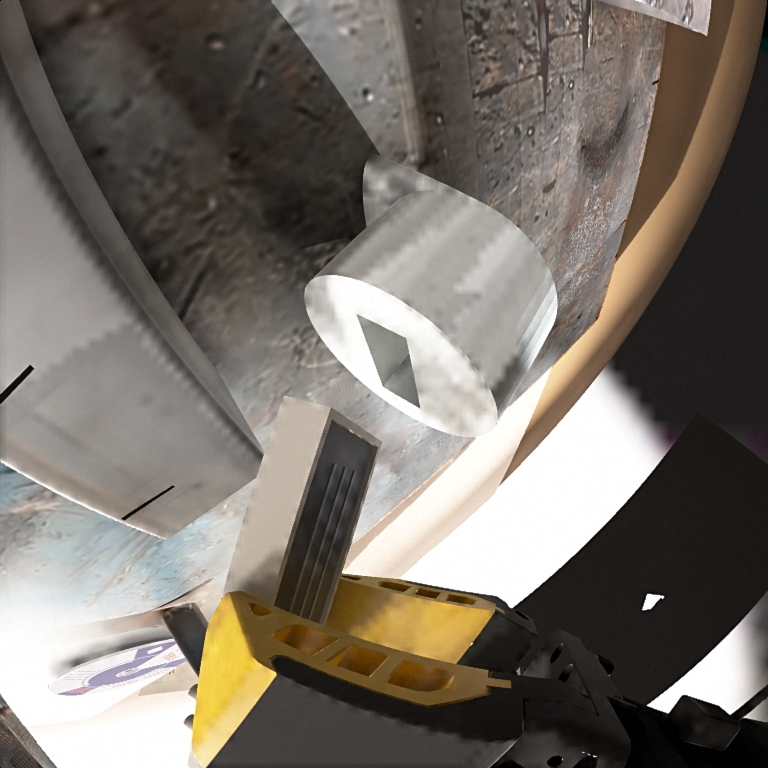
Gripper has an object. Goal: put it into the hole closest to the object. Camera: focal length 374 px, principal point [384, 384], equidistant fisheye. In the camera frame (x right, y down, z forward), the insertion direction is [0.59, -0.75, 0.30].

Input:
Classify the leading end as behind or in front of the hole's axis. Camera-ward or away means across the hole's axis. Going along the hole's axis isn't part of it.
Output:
In front
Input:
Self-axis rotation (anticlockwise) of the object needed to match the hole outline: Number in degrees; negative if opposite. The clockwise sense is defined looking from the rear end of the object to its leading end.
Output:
-3
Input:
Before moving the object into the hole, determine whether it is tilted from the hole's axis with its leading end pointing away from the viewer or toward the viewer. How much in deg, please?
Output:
1° toward
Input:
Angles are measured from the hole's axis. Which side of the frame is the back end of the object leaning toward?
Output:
Right
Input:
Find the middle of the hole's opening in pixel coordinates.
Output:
[392, 367]
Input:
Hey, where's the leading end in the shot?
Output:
[339, 422]
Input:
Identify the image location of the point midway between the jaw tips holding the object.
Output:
[269, 597]
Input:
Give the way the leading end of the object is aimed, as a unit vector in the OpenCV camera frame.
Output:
[0.29, -0.92, 0.26]
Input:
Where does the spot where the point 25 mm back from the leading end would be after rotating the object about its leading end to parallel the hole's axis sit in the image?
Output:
[286, 490]
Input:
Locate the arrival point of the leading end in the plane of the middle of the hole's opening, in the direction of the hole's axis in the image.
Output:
[387, 361]
